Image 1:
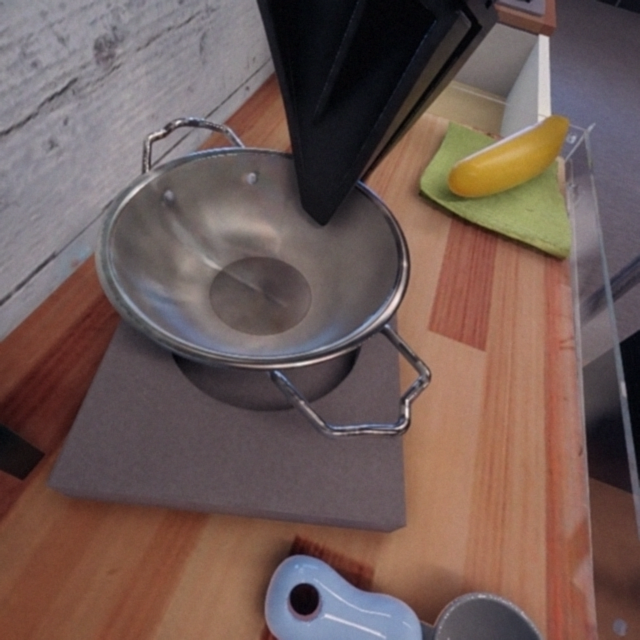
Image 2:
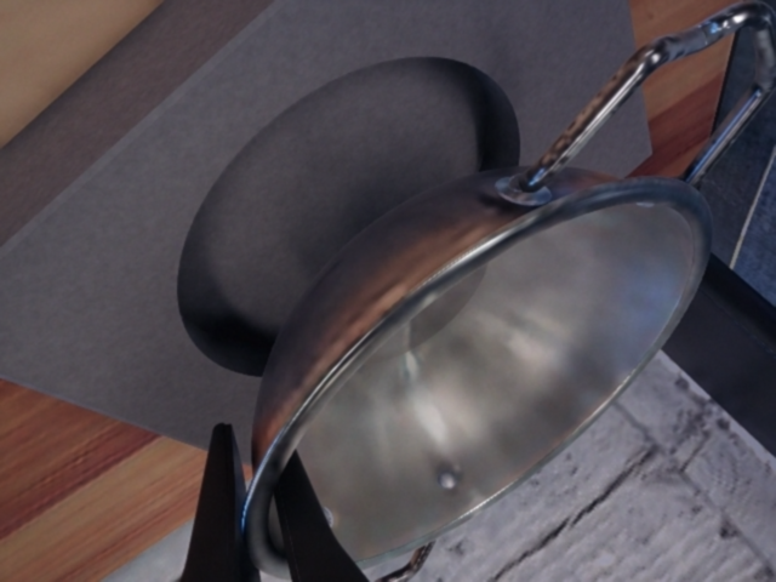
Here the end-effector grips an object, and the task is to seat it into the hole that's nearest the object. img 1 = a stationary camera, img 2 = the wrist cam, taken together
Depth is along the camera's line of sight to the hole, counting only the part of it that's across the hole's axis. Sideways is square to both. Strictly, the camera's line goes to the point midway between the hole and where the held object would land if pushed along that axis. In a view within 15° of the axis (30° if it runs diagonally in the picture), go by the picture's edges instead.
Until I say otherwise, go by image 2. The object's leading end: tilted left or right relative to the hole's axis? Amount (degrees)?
1° right
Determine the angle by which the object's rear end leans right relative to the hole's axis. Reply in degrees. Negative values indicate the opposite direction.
-1
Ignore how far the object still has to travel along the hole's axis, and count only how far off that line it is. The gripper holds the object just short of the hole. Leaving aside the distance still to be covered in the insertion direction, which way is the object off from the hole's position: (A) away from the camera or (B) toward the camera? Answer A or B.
A
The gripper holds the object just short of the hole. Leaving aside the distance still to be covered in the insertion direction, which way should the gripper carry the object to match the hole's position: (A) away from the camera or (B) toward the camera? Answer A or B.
B
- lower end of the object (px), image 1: [260, 294]
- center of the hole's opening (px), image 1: [268, 318]
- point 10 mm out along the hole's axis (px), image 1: [270, 304]
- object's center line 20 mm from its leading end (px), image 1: [262, 257]
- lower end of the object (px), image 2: [410, 294]
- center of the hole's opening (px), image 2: [365, 238]
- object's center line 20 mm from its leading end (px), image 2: [469, 366]
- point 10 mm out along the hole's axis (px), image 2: [391, 269]
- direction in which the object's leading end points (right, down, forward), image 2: [-0.53, -0.66, 0.54]
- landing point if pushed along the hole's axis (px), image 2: [370, 248]
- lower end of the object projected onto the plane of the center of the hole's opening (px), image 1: [259, 316]
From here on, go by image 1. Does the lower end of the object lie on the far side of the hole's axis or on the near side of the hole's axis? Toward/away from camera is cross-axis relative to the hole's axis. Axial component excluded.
far side
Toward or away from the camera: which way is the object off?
Away from the camera
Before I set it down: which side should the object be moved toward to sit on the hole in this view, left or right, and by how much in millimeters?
Right, 4 millimeters
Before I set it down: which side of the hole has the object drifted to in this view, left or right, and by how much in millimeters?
Left, 4 millimeters
